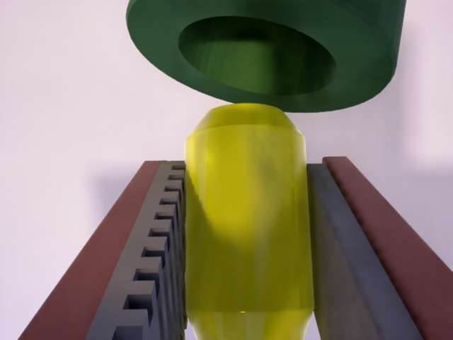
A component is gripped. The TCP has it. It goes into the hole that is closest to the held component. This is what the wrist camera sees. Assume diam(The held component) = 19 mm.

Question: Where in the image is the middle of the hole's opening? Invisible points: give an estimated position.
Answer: [255, 61]
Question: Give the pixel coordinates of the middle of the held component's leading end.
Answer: [243, 116]
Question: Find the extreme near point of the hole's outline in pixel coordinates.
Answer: [265, 19]
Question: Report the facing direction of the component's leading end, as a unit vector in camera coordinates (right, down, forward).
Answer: [-0.03, -0.97, 0.23]
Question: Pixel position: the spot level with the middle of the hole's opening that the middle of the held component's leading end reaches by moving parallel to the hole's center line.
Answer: [248, 93]
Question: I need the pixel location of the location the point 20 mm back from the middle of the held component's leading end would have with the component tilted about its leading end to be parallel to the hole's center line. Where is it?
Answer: [215, 240]
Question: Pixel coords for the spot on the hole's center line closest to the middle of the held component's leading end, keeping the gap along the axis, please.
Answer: [249, 88]
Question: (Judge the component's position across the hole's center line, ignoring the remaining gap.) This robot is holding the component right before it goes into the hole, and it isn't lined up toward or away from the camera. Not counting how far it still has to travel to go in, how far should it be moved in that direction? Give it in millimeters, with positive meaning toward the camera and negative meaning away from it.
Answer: +12 mm
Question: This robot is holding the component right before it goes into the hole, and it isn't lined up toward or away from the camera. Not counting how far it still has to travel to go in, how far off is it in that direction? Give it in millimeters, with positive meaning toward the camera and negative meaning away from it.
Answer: -12 mm
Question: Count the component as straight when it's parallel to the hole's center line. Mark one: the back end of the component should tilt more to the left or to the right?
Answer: left
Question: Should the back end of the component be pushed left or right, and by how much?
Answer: Left, 14°
